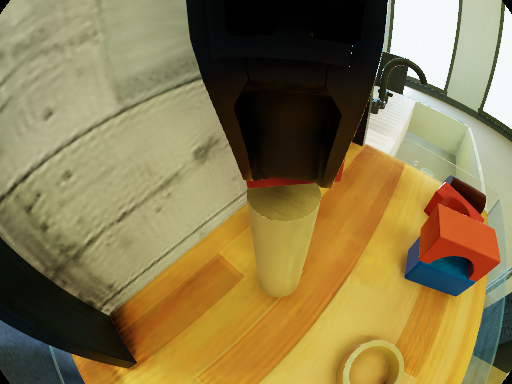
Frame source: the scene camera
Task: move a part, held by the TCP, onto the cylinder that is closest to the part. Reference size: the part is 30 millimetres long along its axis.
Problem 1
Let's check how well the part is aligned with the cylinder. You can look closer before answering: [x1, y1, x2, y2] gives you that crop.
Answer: [200, 100, 370, 270]
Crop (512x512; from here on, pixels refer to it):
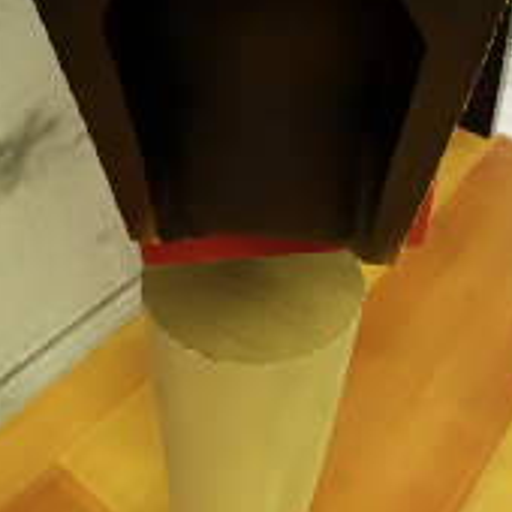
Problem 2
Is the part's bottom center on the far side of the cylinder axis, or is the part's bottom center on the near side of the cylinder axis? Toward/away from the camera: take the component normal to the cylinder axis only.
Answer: Far side
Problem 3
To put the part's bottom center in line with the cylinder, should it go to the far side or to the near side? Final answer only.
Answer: Near side
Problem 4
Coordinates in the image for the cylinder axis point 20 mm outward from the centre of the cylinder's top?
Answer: (257, 144)
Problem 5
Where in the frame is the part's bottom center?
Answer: (269, 172)
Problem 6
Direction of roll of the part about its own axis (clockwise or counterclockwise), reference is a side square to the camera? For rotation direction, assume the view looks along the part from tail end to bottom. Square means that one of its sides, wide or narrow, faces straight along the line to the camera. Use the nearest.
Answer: Counterclockwise
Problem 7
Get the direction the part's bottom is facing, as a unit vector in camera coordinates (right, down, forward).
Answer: [0.10, 0.69, 0.71]
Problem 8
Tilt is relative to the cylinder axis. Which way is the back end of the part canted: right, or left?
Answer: It's canted left.
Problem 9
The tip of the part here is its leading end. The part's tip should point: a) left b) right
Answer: a
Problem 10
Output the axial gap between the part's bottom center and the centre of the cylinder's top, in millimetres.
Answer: 14.0 mm
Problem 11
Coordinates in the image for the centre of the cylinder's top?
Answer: (252, 274)
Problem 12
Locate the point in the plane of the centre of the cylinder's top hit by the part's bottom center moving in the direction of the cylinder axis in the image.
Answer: (264, 258)
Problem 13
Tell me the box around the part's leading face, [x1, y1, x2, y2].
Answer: [141, 103, 425, 269]
